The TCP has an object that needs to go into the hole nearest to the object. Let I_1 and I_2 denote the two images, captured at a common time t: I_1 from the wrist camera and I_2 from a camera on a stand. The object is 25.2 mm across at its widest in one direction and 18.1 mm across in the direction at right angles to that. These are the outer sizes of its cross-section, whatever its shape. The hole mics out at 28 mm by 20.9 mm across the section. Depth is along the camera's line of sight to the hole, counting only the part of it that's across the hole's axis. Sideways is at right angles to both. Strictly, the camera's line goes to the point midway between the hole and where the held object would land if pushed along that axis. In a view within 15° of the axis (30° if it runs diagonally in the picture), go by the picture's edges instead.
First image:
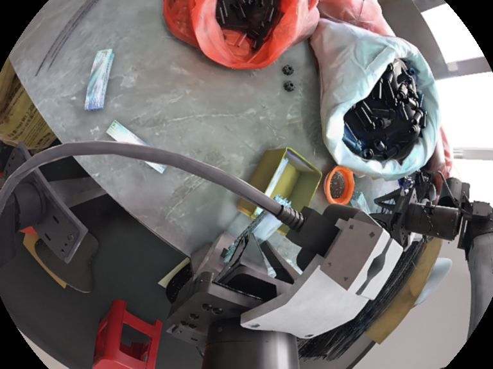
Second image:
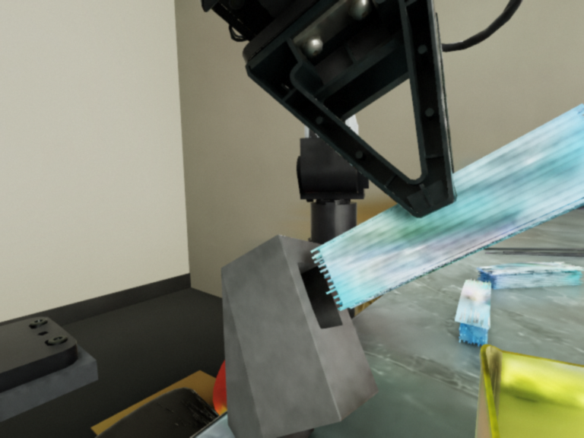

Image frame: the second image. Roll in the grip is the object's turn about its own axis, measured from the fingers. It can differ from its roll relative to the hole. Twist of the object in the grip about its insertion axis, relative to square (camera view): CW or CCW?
CW
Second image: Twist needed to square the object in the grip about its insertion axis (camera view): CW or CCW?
CCW
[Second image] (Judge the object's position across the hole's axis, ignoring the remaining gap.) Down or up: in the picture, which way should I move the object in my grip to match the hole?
down
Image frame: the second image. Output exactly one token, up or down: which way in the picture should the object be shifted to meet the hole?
down
